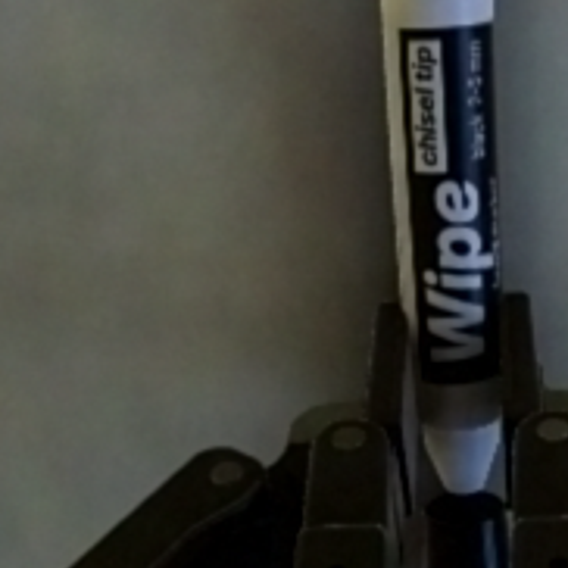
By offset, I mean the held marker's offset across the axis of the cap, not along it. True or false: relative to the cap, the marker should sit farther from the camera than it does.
False

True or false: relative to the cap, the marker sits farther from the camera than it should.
True

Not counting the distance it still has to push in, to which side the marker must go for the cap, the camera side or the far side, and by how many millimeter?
To the camera side, 3.2 mm.

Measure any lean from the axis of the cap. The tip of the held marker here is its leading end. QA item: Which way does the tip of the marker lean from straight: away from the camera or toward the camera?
The tip leans 7.1° away from the camera.

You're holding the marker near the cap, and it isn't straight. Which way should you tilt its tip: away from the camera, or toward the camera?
toward

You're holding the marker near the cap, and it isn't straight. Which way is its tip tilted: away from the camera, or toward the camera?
away
